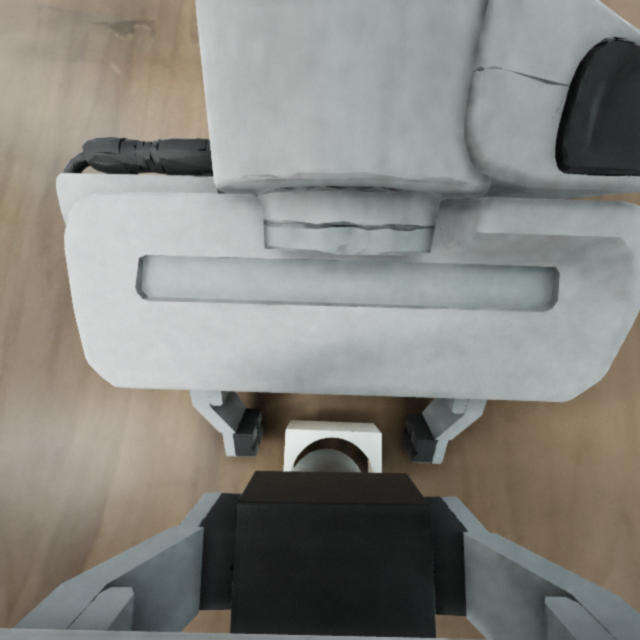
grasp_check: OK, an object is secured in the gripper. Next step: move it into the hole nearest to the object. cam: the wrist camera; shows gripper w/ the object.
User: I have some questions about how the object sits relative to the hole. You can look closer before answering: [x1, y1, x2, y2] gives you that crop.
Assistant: [120, 340, 420, 640]
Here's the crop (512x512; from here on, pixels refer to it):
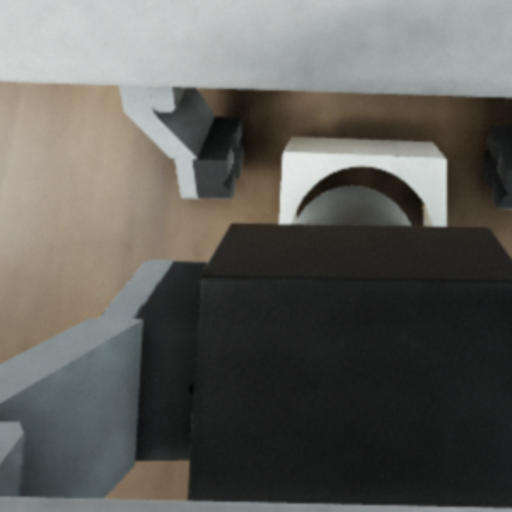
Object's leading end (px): (352, 253)
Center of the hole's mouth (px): (362, 243)
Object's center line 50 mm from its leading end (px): (358, 409)
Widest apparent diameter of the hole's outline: 159 px
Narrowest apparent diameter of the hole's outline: 145 px
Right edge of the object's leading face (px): (417, 249)
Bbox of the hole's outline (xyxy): [289, 166, 434, 325]
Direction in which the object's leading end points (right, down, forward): [0.01, 0.14, 0.99]
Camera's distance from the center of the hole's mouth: 14.6 cm
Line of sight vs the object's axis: 25°
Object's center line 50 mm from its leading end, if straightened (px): (357, 402)
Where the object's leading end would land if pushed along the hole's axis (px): (352, 251)

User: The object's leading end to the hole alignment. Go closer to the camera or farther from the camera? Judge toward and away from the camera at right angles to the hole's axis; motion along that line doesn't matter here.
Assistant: Closer

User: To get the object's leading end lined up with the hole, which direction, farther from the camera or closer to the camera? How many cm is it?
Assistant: Closer, 0.2 cm

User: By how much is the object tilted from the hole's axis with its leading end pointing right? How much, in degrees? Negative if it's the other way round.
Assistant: 0

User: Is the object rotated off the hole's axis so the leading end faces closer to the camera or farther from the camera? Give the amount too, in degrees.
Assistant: Closer, 1°
